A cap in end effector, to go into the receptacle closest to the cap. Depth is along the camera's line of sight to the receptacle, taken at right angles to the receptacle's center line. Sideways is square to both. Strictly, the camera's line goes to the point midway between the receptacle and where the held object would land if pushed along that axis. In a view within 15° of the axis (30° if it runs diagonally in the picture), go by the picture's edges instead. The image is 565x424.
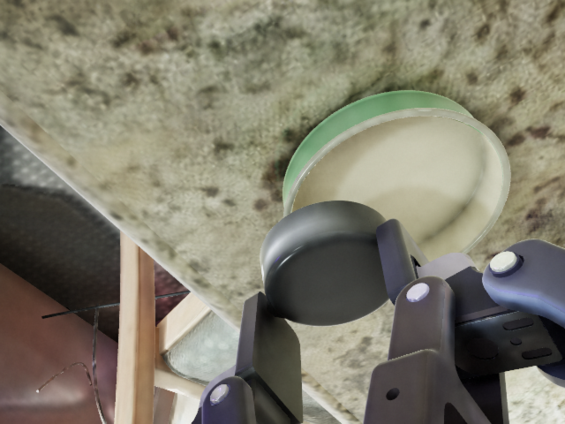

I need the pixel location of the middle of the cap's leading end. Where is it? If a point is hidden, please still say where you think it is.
(326, 249)
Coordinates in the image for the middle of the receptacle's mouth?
(398, 211)
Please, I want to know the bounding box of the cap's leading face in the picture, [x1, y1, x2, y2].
[259, 199, 392, 293]
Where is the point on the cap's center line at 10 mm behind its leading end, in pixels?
(332, 274)
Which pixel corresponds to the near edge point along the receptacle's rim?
(371, 127)
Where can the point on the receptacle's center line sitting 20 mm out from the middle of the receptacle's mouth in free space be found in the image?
(419, 255)
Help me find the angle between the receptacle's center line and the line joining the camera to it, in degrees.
46
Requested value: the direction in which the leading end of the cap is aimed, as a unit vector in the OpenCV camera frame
[-0.13, -0.67, 0.73]
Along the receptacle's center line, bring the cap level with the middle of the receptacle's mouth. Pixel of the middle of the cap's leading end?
(317, 222)
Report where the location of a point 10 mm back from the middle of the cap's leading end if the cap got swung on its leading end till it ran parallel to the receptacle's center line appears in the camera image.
(333, 274)
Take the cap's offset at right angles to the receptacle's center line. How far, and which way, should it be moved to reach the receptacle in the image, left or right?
24.9 mm right
